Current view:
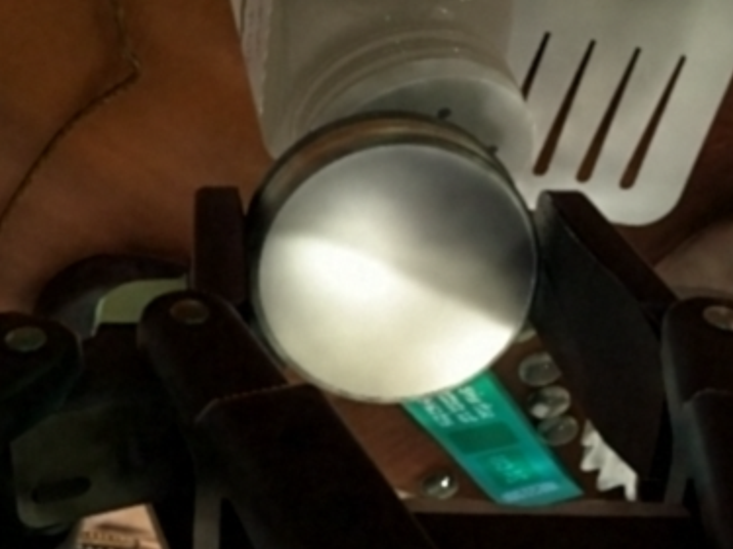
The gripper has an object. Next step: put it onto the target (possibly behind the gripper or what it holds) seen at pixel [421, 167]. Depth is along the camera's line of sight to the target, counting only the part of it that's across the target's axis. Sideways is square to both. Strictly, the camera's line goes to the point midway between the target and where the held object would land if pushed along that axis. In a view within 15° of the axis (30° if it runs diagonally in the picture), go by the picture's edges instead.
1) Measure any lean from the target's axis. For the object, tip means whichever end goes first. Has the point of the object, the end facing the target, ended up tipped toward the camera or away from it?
Away from it
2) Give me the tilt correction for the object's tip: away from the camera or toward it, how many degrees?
Toward the camera, 28.0°
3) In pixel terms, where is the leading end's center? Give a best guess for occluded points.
(382,246)
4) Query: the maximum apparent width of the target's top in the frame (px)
236 px
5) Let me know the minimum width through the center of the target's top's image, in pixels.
150 px
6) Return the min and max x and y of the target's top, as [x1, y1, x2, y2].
[306, 78, 536, 243]
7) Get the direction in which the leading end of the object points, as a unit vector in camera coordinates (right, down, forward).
[0.01, -0.27, 0.96]
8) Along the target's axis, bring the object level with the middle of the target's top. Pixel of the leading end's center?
(358,176)
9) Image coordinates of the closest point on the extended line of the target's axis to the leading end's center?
(449,235)
